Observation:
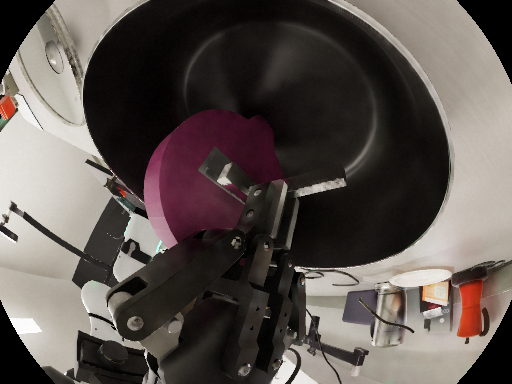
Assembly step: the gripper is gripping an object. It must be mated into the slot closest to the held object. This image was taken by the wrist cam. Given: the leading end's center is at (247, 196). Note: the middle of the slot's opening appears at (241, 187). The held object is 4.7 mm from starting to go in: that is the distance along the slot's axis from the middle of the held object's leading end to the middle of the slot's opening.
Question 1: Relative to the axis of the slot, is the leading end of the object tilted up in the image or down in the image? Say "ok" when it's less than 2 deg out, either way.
Down

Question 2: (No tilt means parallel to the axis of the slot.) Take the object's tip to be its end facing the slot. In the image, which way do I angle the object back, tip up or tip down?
Tip up
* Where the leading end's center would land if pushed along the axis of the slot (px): (243, 197)
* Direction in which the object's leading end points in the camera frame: [-0.79, 0.24, 0.56]
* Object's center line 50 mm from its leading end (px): (314, 177)

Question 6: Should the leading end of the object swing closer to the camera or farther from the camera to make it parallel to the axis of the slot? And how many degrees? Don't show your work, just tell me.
Farther, 6 deg

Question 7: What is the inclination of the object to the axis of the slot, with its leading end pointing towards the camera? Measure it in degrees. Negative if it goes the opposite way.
6
